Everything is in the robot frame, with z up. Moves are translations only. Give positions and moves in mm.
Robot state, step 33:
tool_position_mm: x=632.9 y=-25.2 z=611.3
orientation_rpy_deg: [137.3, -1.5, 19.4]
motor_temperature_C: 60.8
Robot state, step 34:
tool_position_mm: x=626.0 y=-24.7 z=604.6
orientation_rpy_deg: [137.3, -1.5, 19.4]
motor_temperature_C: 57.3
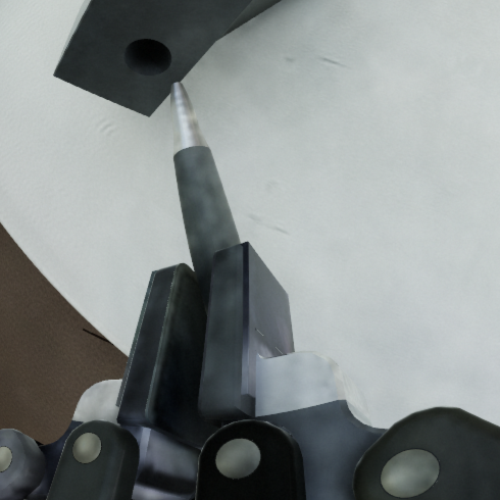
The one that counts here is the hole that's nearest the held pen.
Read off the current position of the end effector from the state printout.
x=626.0 y=-24.7 z=604.6

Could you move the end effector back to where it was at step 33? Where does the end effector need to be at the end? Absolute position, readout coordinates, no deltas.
x=632.9 y=-25.2 z=611.3
